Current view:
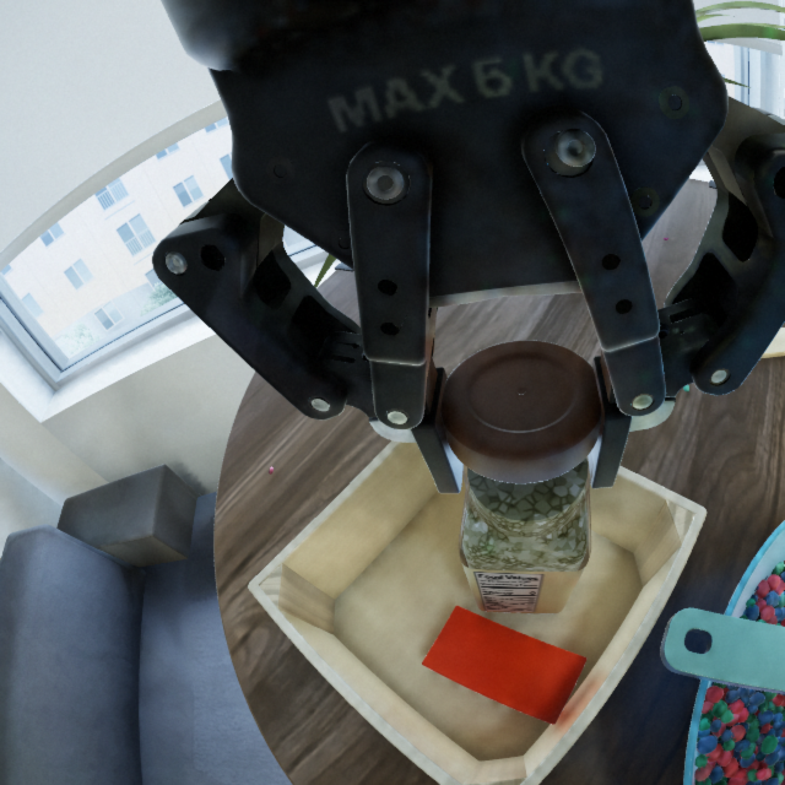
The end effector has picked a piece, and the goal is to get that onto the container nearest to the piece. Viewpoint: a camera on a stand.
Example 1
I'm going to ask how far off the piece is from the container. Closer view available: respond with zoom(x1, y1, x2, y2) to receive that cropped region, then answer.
zoom(370, 260, 680, 570)
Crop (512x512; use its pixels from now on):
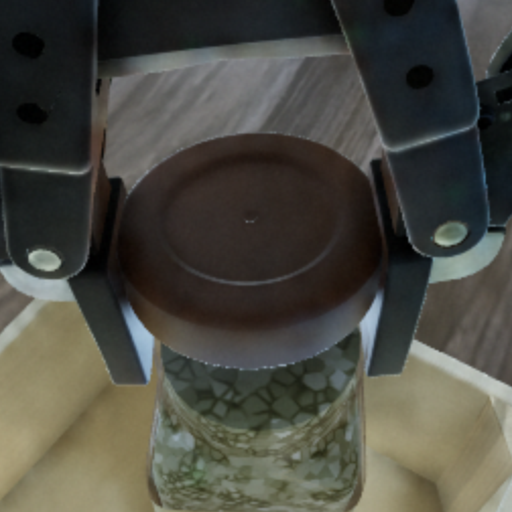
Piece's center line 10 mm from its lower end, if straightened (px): (250, 222)
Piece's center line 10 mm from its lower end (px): (250, 220)
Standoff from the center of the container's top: 4 mm
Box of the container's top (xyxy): [152, 249, 369, 434]
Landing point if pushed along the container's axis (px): (252, 276)
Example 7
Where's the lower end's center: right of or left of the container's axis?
Left
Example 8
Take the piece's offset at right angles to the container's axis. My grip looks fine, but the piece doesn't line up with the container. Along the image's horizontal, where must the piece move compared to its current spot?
To the right of it.
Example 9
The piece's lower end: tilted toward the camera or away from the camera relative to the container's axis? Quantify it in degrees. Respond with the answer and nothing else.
4° toward
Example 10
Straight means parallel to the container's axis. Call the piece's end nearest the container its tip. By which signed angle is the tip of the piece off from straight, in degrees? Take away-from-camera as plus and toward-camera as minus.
-4°
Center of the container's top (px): (261, 334)
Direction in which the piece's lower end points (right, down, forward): [0.26, 0.71, 0.65]
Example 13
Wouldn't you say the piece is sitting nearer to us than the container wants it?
No
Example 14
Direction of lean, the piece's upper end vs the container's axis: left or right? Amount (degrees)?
0°
